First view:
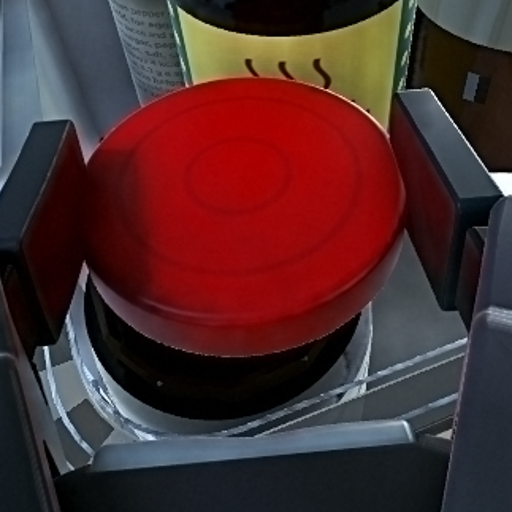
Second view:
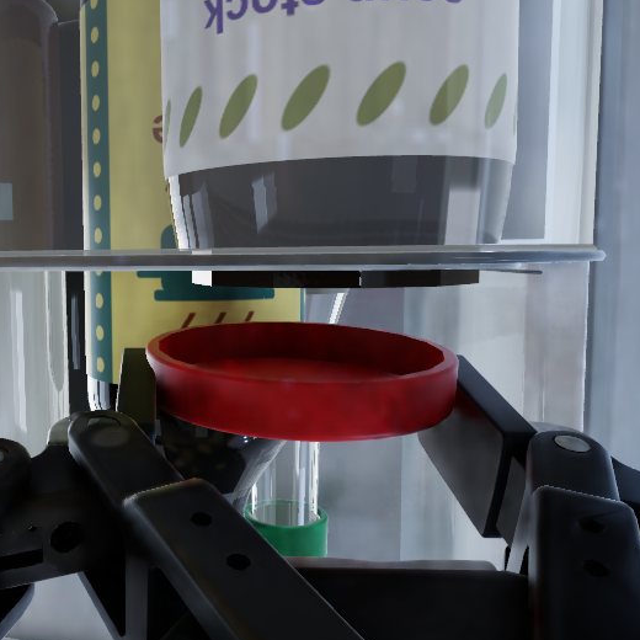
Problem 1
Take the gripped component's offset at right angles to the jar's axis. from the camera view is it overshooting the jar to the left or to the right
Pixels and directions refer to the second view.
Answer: to the left
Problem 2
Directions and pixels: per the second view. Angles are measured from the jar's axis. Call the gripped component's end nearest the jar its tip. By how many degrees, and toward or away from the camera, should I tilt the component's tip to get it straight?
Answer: 4 degrees, away from the camera.
